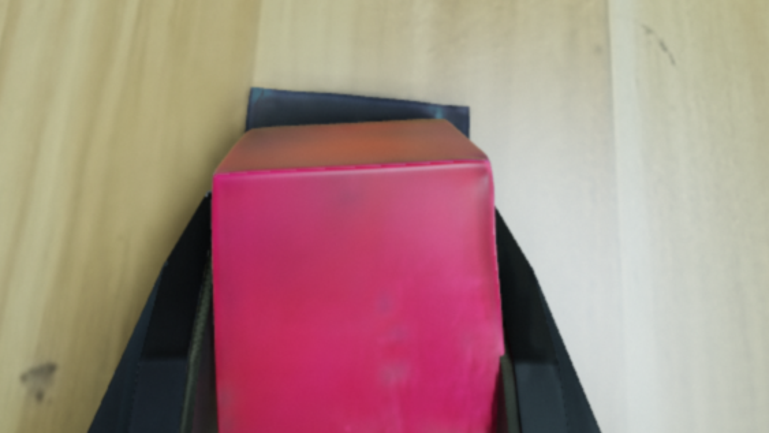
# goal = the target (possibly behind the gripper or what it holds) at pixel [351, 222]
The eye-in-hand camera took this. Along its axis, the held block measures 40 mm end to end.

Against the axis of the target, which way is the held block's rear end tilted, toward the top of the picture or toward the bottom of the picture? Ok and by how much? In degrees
down, 14 degrees
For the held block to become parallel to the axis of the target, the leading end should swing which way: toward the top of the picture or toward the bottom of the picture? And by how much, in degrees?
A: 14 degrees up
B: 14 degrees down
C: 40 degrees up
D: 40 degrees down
B
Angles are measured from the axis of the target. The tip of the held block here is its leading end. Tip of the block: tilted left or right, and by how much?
Left by 2°
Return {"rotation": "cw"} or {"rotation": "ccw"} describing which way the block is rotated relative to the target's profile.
{"rotation": "ccw"}
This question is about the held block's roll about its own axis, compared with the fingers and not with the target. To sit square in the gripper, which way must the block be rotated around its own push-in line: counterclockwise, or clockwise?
It must be rotated clockwise, by 6 degrees.
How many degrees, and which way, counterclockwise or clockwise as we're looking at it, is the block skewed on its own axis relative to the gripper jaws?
6 degrees counterclockwise
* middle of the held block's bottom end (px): (353, 223)
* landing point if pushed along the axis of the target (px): (353, 222)
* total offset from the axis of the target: 0.4 mm
